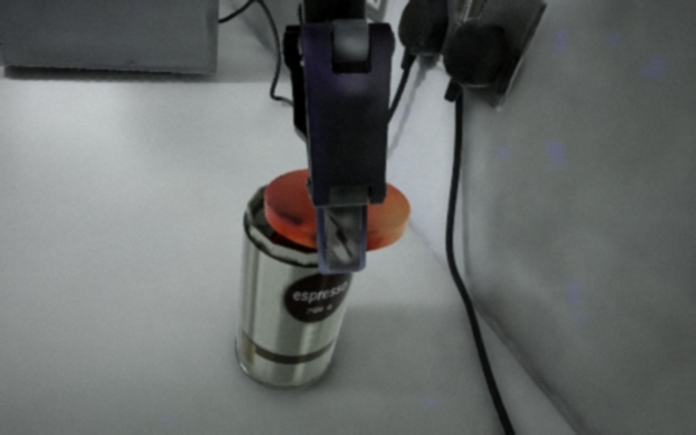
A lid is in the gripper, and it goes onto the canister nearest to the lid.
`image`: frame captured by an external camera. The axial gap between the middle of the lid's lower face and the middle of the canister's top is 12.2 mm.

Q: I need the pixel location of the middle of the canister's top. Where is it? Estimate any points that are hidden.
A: (309, 211)
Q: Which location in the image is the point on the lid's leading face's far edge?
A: (341, 184)
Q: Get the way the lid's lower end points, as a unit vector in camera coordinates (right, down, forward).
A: [-0.12, 0.87, 0.47]
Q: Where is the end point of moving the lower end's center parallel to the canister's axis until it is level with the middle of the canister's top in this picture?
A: (332, 230)
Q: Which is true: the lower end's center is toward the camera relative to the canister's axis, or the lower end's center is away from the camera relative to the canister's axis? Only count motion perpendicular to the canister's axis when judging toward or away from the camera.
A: toward
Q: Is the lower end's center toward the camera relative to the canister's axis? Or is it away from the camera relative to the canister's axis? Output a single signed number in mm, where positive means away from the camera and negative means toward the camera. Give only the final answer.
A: -12.1
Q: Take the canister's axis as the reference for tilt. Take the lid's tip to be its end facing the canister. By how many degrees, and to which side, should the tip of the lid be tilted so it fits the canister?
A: 4.7° to the left
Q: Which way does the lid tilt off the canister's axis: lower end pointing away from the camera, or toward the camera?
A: toward
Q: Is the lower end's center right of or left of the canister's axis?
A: right
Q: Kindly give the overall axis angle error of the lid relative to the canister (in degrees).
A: 10.6
